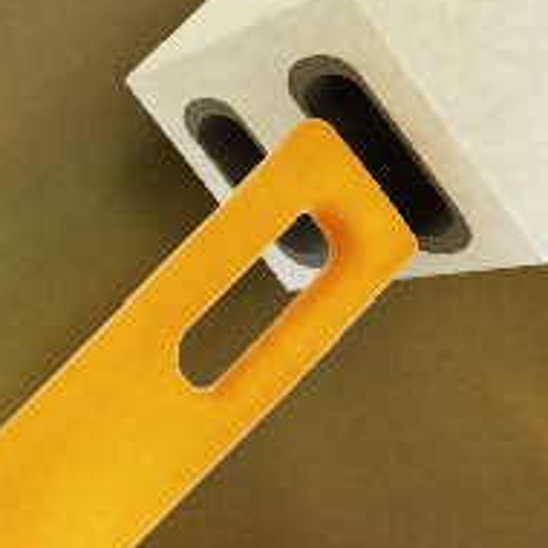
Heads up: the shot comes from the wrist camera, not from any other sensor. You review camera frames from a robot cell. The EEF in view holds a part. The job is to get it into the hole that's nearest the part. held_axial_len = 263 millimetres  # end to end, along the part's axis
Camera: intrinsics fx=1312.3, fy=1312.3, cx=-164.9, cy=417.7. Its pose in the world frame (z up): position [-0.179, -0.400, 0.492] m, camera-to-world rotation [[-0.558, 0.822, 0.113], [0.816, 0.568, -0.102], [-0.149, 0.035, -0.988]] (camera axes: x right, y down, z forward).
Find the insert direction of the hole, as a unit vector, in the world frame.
[-0.94, 0.17, -0.30]
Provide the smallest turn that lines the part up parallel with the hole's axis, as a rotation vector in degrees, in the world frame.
[0, 1, -1]
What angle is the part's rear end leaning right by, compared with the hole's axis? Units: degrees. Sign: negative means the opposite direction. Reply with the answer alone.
0.9
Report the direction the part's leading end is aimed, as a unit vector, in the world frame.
[-0.94, 0.16, -0.32]
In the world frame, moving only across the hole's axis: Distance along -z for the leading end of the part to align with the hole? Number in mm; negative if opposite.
3
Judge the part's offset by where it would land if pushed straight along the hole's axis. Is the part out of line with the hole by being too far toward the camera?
Yes
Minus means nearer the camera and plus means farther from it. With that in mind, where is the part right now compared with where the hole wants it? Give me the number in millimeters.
-3 mm
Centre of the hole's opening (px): [377, 157]
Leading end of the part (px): [365, 180]
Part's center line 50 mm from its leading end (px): [81, 481]
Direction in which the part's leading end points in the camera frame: [0.70, -0.69, 0.19]
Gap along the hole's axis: 5 mm
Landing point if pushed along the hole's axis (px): [394, 150]
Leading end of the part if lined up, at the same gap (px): [349, 187]
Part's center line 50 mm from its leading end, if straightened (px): [74, 478]
